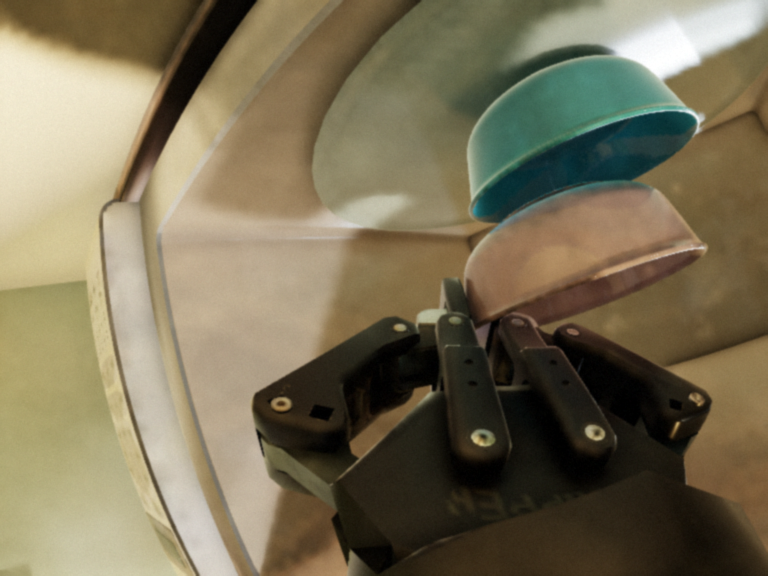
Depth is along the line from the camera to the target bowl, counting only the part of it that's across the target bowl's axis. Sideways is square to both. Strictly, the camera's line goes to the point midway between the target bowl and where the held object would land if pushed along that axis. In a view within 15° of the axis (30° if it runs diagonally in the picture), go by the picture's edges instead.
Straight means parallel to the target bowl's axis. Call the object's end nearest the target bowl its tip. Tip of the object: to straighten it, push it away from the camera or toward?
Toward

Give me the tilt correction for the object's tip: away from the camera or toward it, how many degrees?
Toward the camera, 9°

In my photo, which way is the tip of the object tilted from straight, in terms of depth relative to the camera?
Away from the camera

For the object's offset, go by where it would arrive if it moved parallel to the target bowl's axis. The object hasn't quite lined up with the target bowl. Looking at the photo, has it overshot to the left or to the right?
It has overshot to the left.

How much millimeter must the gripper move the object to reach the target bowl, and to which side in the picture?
21.3 mm to the right

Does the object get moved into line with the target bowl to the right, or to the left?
right
